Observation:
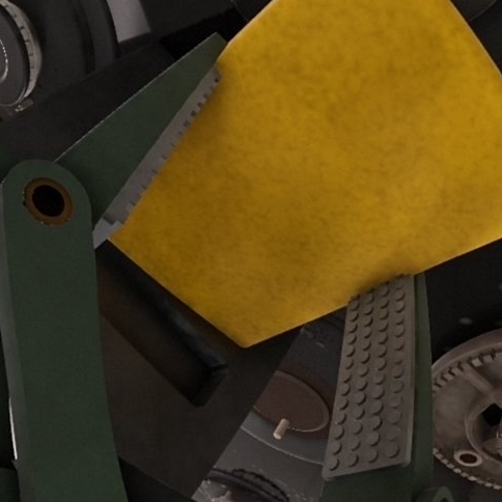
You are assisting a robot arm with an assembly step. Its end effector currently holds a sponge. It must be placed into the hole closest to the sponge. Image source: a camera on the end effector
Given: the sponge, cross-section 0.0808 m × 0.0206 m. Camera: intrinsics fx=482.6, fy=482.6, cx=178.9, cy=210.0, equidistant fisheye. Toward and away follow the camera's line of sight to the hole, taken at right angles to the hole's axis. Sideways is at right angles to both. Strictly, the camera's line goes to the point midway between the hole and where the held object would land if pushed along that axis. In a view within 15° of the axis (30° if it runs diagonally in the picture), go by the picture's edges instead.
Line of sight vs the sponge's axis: 43°

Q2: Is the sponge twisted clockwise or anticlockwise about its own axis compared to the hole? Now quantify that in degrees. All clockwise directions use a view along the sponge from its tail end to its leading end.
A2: Anticlockwise, 12°
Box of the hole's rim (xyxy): [27, 196, 231, 413]
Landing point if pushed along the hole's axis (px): (164, 268)

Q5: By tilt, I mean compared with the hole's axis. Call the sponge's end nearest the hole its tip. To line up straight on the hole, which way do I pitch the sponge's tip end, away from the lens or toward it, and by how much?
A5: Away from the lens, 8°

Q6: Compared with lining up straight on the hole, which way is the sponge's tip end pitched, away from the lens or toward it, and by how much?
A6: Toward the lens, 8°
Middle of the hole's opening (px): (134, 305)
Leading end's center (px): (169, 264)
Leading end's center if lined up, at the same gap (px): (139, 302)
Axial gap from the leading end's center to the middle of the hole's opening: 4.0 mm

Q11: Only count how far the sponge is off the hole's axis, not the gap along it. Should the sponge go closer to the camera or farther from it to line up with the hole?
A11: Closer
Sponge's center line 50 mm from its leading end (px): (275, 199)
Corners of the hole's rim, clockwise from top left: (27, 231), (73, 196), (231, 367), (198, 413)
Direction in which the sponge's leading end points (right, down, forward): [-0.59, 0.44, 0.68]
